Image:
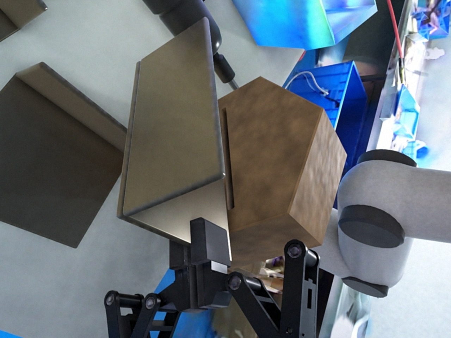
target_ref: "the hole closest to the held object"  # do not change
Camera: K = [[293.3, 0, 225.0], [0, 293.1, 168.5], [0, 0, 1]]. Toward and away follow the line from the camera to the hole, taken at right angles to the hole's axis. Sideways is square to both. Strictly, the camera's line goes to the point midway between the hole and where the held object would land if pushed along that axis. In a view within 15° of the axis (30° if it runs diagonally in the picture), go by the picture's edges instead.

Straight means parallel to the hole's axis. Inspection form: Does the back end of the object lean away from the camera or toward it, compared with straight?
The back end leans 3° toward the camera.

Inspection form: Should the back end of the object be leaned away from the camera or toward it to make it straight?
The back end should be leaned 3° away from the camera.

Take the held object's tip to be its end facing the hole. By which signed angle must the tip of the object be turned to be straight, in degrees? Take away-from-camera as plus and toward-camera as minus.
-3°

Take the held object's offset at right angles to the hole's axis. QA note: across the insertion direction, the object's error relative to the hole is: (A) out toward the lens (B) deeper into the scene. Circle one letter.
A

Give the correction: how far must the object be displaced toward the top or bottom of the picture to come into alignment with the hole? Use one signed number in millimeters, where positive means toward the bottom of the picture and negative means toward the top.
-19.6 mm
